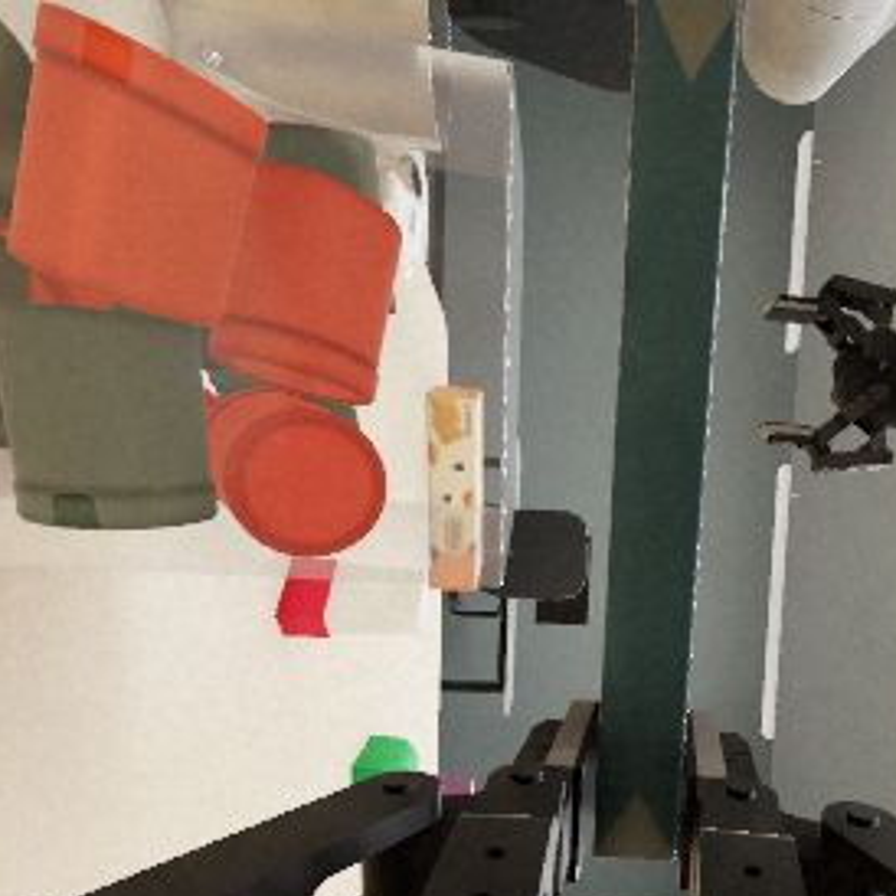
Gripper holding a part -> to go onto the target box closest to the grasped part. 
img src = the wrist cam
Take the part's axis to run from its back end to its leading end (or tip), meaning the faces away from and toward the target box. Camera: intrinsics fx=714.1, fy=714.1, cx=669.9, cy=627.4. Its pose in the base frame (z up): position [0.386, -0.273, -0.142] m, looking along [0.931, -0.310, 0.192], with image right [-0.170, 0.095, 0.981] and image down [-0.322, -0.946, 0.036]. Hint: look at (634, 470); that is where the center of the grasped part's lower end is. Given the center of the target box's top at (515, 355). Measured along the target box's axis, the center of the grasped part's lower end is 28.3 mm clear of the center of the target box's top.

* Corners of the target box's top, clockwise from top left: (513, 55), (524, 180), (515, 508), (502, 591)
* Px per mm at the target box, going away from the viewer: 0.4
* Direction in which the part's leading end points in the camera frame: [-1.00, -0.08, 0.02]
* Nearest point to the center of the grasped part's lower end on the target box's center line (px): (641, 369)
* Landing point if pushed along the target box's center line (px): (512, 460)
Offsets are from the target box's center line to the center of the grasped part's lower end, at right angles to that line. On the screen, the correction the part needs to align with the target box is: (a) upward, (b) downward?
(a) upward
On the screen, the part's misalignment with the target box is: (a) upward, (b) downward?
(b) downward
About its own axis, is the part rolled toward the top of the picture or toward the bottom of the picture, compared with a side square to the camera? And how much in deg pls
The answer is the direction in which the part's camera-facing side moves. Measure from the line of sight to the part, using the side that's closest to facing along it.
1.1° down
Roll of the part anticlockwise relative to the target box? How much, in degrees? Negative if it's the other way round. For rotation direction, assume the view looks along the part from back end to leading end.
-6.5
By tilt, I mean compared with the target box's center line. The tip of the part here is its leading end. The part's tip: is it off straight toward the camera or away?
Away, by 12.2°.
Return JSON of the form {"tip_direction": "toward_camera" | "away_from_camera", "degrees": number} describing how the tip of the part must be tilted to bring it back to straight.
{"tip_direction": "toward_camera", "degrees": 12.2}
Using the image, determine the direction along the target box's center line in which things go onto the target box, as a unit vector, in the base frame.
[0.00, 0.00, -1.00]
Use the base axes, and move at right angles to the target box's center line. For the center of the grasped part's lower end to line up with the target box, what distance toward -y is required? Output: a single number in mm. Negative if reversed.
-22.6
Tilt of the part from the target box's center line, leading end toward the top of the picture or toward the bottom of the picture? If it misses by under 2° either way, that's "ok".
ok
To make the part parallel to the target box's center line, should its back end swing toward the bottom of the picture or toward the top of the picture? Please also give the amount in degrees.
1.1° down
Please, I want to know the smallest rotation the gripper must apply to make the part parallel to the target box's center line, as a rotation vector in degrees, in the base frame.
[2, 12, 0]
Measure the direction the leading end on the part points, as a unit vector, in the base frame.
[0.21, -0.03, -0.98]
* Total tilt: 12.2°
